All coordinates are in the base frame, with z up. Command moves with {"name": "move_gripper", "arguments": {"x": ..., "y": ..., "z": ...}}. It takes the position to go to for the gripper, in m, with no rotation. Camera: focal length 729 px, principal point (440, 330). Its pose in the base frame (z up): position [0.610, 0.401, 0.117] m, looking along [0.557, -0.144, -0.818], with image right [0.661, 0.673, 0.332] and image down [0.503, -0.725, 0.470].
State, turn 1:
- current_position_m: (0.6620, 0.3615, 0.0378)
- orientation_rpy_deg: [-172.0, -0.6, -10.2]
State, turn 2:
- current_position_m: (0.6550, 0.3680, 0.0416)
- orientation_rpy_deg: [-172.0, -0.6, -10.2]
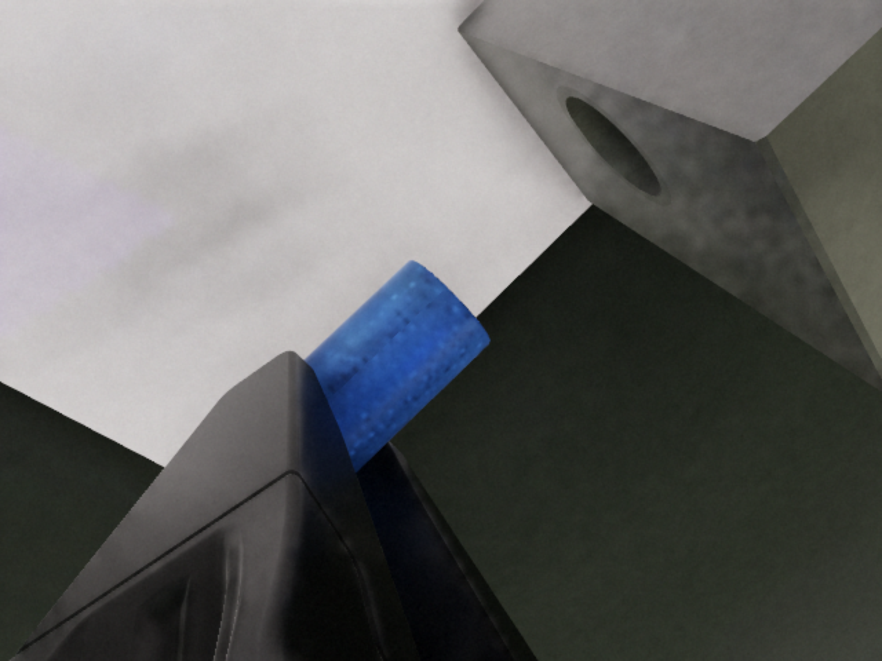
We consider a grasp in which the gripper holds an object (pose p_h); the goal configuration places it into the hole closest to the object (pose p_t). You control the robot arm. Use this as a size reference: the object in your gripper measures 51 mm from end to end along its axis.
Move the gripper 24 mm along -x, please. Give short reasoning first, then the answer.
Now at (0.6550, 0.3680, 0.0416)
Move by (-0.0240, 0.0000, 0.0000)
x: 0.6550 - 0.0240 = 0.6310
y: 0.3680 + 0.0000 = 0.3680
z: 0.0416 + 0.0000 = 0.0416
So: {"name": "move_gripper", "arguments": {"x": 0.6310, "y": 0.3680, "z": 0.0416}}

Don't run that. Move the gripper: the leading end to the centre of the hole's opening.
{"name": "move_gripper", "arguments": {"x": 0.6571, "y": 0.3950, "z": 0.0417}}
